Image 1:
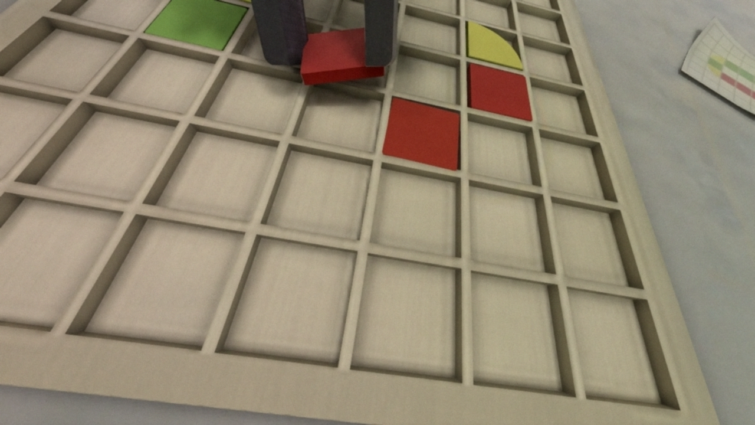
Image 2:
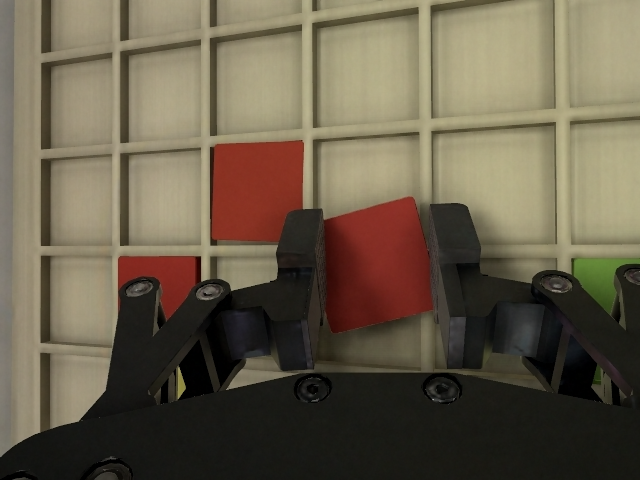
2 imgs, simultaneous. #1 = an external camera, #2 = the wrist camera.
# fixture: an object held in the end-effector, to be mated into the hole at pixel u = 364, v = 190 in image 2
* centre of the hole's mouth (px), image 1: (341, 113)
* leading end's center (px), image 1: (343, 60)
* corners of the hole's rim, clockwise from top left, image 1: (312, 77), (385, 93), (375, 153), (291, 136)
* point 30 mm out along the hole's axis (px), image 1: (340, 5)
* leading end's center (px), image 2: (371, 264)
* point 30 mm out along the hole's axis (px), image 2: (326, 173)
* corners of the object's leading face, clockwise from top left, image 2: (302, 225), (412, 194), (441, 303), (332, 330)
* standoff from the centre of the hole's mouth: 5.7 mm
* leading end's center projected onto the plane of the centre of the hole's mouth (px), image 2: (377, 263)
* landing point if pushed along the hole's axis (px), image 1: (343, 75)
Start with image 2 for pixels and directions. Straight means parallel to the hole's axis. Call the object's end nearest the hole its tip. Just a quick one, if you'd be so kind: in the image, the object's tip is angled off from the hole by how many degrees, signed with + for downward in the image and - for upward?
-7.5°
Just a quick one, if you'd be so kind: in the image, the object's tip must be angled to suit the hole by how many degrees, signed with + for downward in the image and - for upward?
+7.5°
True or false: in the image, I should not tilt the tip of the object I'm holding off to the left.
True
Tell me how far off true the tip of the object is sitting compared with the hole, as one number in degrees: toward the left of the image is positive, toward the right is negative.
12.2°
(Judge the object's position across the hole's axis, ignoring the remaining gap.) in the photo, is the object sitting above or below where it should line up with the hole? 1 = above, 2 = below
2
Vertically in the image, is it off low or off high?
Low
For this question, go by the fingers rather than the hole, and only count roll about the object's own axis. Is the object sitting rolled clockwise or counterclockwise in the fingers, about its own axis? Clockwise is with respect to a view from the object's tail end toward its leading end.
counterclockwise
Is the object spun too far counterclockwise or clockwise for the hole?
Counterclockwise
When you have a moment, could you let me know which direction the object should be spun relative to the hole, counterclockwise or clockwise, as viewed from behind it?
Clockwise
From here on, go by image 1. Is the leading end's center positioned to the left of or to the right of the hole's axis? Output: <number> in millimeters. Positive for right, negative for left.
0.6
